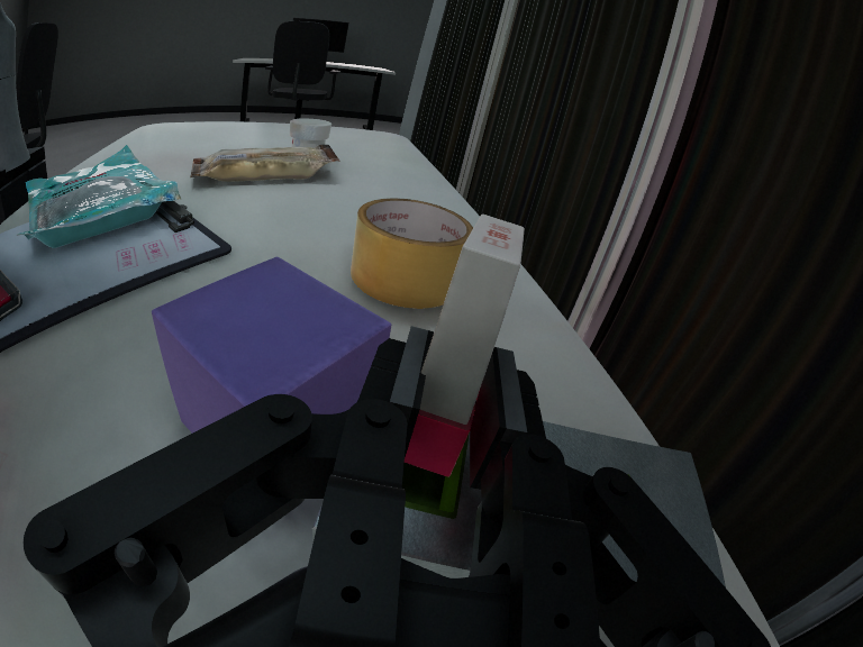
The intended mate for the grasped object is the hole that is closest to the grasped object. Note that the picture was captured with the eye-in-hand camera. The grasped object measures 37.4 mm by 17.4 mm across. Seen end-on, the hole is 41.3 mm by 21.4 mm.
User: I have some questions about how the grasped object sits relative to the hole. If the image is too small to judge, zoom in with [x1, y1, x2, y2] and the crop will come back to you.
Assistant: [160, 160, 630, 630]
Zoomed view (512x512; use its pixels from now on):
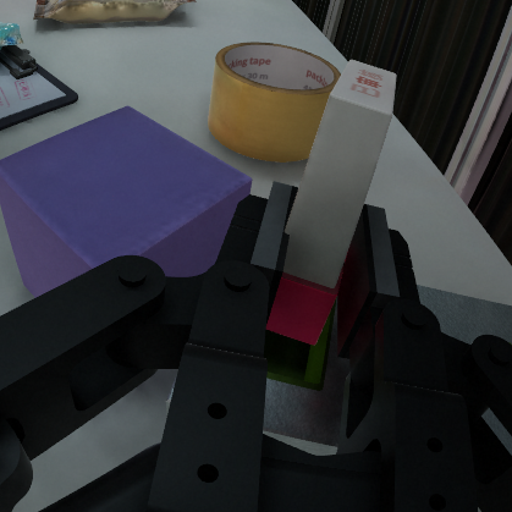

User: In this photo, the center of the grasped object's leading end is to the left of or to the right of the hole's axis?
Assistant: left

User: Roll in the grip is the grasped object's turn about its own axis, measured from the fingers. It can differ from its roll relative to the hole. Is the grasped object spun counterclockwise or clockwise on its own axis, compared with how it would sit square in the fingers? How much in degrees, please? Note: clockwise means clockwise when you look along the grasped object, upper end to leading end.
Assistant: 9° clockwise

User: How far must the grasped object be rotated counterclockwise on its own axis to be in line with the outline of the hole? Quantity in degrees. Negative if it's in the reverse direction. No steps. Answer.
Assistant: 5

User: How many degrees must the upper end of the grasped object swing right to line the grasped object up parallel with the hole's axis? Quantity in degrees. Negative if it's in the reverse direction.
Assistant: -1

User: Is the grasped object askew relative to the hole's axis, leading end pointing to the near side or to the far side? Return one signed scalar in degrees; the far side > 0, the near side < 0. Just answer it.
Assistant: -5

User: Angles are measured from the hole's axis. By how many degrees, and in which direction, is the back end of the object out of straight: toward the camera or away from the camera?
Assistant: 5°, away from the camera
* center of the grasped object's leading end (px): (299, 289)
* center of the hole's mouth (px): (295, 320)
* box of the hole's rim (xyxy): [246, 266, 335, 384]
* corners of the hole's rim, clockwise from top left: (275, 266), (335, 282), (319, 384), (246, 365)
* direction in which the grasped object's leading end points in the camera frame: [-0.23, 0.83, 0.50]
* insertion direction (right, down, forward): [-0.20, 0.80, 0.57]
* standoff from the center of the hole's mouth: 15.0 mm
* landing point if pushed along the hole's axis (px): (289, 319)
